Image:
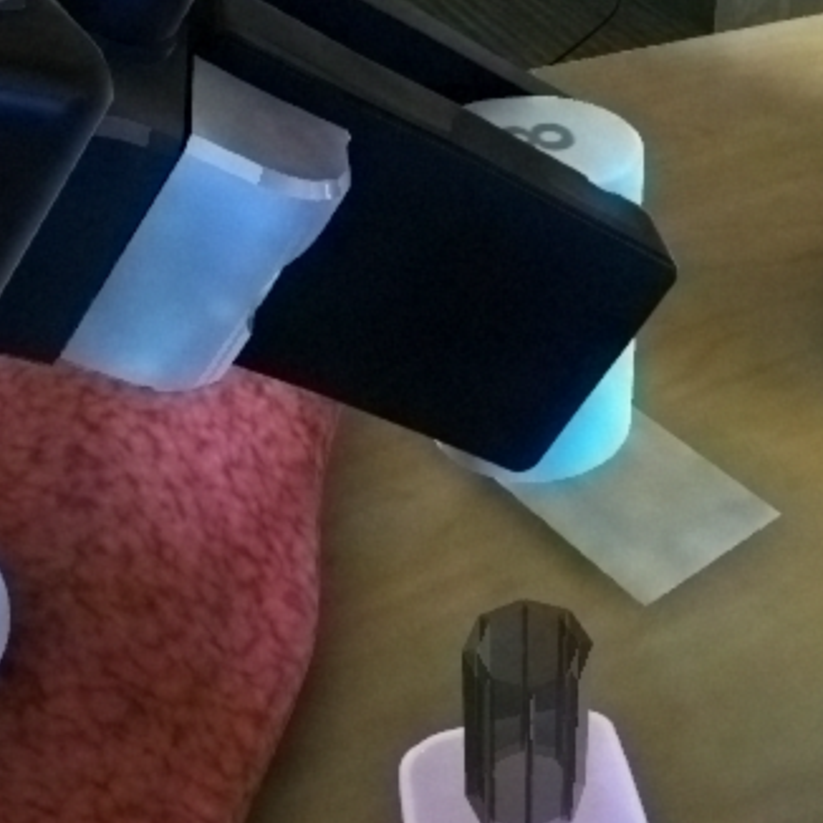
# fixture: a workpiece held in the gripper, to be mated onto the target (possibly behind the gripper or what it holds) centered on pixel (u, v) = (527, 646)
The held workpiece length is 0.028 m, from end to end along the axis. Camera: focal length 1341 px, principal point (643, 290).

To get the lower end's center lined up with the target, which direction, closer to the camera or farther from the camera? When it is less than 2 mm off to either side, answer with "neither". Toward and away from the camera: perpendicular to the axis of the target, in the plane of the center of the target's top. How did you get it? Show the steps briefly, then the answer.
Lower end at (530, 417), target at (527, 646)
Gap along the axis ≈ 33.3 mm
Pushed straight on, it lands at (529, 671)
Its miss has a component of 25.2 px closer to the camera
Scale that way ≈ 7.54 px/mm
Offset = 25.2 / 7.54 = 3.3 mm
Final answer: farther
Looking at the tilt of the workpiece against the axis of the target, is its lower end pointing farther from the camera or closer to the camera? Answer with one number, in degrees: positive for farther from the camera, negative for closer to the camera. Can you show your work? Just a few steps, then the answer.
Lower end at (530, 417)
20 mm back along its center line: (533, 221)
If it were straight, that would be at (530, 223)
The difference has a component of 2.0 px farther from the camera
At about 6.31 px/mm, that's 2.0 / 6.31 = 0.3 mm
Its top leans asin(0.3 / 20) = 1° that way, so its lower end points closer to the camera
Final answer: -1
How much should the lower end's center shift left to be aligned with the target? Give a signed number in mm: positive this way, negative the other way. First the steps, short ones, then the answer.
Lower end at (530, 417), target at (527, 646)
Gap along the axis ≈ 33.3 mm
Pushed straight on, it lands at (529, 671)
Its miss has a component of 2.0 px right
Scale that way ≈ 9.7 px/mm
Offset = 2.0 / 9.7 = 0.2 mm
Final answer: 0.2
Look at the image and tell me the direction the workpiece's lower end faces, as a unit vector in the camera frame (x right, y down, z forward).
[-0.06, 0.84, 0.54]
